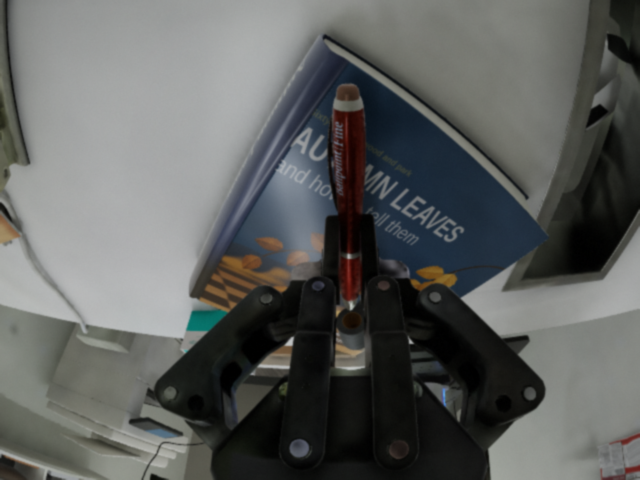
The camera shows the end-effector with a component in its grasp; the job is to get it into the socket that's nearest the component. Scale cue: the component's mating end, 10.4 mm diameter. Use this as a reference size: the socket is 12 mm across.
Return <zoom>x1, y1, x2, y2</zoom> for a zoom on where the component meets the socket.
<zoom>290, 260, 390, 360</zoom>
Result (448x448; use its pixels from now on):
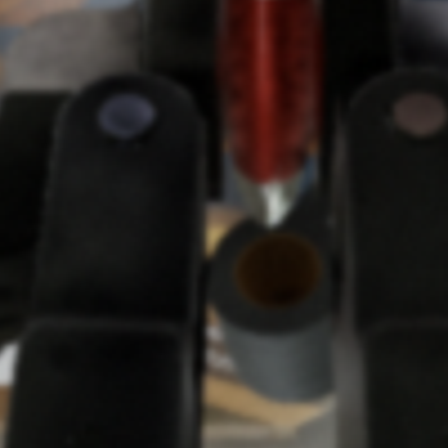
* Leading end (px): (268, 216)
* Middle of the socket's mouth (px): (277, 270)
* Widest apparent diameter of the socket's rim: 81 px
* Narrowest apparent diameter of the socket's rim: 69 px
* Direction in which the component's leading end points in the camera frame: [0.07, 0.71, 0.70]
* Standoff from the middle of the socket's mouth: 11.1 mm
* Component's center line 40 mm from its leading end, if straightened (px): (222, 41)
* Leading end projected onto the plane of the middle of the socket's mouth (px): (278, 255)

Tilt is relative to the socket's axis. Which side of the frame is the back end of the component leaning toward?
Right

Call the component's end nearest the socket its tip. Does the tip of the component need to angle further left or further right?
Further right

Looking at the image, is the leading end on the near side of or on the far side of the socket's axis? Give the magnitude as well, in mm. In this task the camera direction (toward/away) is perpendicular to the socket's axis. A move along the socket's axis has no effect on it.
Far side, 2.6 mm

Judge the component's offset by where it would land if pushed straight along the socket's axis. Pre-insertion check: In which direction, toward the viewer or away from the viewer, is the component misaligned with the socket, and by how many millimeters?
Away from the viewer, 2.6 mm
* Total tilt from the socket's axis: 8 degrees
